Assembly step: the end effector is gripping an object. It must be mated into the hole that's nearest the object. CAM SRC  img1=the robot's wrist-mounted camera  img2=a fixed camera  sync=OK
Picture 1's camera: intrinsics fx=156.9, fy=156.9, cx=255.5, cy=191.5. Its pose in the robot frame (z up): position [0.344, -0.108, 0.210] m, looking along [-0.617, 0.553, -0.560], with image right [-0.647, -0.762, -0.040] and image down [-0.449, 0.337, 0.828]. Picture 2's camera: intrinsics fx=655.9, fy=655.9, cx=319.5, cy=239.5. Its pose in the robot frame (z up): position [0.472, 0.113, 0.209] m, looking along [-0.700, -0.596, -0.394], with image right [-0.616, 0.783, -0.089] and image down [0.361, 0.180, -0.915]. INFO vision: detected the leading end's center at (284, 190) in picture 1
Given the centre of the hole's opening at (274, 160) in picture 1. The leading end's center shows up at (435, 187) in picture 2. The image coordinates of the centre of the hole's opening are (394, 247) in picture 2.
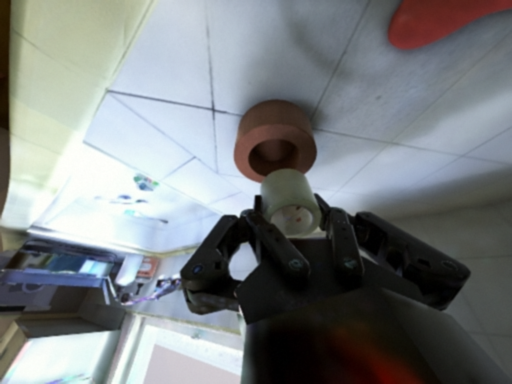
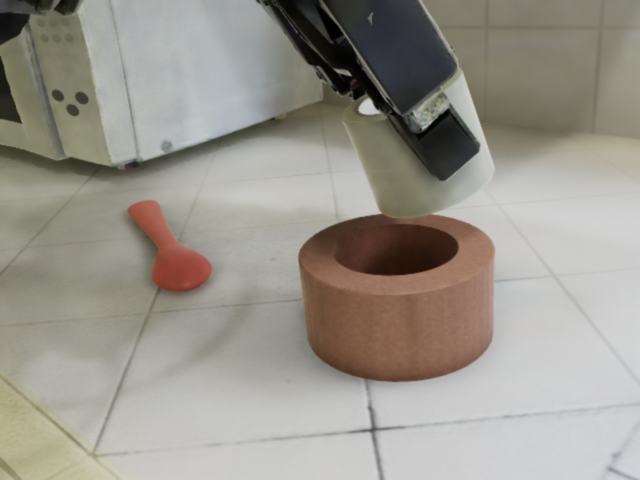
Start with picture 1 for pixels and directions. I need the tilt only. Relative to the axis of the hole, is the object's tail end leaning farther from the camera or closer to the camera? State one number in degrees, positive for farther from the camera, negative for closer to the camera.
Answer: -17

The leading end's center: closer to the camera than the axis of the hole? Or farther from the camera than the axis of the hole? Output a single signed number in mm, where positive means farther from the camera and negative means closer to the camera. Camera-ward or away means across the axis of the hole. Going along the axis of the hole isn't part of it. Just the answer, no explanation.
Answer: 26.8

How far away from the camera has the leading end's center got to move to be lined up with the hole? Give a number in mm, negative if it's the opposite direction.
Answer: -26.8
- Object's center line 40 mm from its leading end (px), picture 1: (289, 215)
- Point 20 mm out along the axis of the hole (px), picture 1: (274, 174)
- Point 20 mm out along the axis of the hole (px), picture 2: (392, 206)
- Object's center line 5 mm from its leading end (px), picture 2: (431, 177)
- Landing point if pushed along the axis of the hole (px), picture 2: (435, 228)
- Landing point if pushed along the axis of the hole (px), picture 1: (283, 175)
